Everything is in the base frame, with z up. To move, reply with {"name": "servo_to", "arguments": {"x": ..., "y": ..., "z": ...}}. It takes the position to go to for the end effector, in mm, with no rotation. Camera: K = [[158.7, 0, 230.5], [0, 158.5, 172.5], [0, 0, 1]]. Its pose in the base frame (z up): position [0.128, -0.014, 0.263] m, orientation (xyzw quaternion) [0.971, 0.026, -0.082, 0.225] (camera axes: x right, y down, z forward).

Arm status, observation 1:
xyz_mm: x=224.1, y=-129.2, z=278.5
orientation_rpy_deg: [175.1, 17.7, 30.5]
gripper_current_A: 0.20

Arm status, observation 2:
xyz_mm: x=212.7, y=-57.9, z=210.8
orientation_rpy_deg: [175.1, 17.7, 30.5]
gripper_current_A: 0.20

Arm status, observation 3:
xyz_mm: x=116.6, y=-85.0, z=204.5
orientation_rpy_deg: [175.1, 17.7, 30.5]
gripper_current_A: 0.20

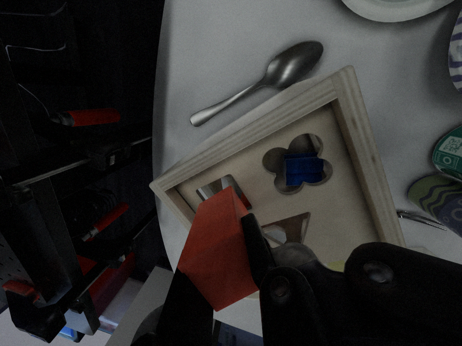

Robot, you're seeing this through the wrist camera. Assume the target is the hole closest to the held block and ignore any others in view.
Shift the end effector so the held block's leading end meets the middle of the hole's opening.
{"name": "servo_to", "arguments": {"x": 114.2, "y": -81.7, "z": 196.7}}
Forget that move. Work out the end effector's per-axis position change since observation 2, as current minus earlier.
x=-96.1, y=-27.1, z=-6.3
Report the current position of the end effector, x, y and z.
x=116.6, y=-85.0, z=204.5
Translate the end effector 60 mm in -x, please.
{"name": "servo_to", "arguments": {"x": 56.6, "y": -85.0, "z": 204.5}}
